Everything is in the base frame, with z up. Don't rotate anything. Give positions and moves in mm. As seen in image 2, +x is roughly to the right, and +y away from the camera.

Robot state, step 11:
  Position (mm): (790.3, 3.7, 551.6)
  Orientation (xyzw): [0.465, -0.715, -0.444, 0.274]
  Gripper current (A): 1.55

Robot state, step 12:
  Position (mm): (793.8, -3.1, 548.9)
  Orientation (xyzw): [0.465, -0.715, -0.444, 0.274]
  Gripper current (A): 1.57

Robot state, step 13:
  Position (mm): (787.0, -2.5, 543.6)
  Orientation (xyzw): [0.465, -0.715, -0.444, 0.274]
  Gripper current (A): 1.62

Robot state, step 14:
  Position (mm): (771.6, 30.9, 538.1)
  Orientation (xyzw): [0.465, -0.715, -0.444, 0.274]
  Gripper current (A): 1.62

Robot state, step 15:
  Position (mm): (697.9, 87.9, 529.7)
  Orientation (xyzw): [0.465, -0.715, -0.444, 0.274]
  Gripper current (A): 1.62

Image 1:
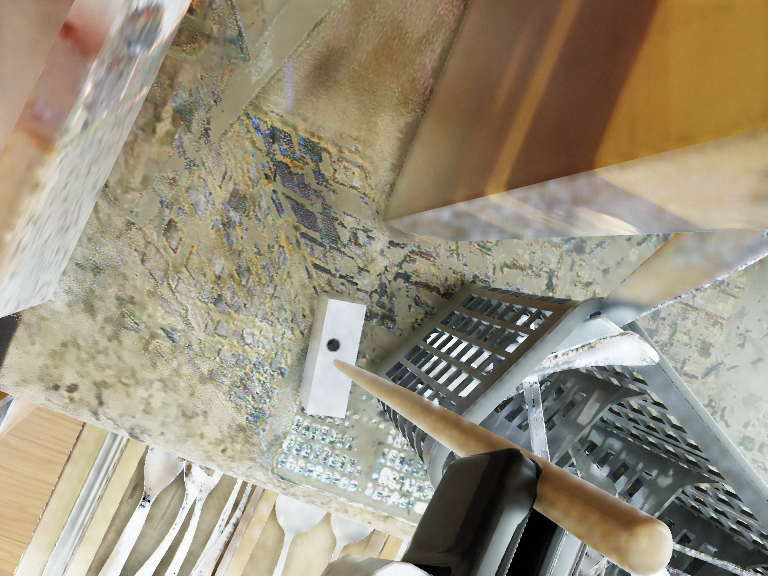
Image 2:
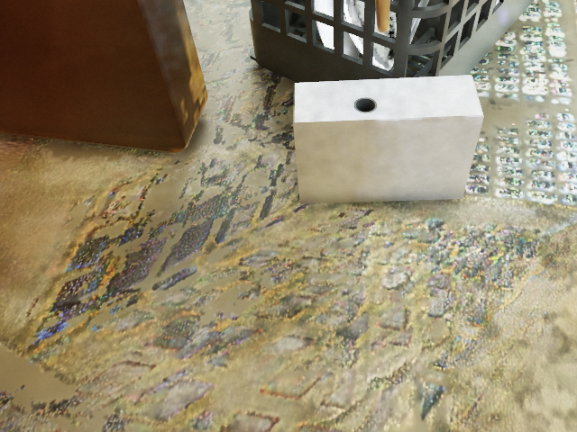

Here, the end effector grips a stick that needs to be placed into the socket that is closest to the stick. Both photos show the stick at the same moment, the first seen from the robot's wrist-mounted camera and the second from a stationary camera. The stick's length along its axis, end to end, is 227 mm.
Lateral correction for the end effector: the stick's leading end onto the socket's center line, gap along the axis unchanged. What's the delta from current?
(-3.8, 1.8, 0.0)
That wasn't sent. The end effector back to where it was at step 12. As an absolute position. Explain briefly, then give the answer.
Now at (697.9, 87.9, 529.7)
Move by (95.9, -91.0, 19.2)
x: 697.9 + 95.9 = 793.8
y: 87.9 - 91.0 = -3.1
z: 529.7 + 19.2 = 548.9
Final answer: (793.8, -3.1, 548.9)
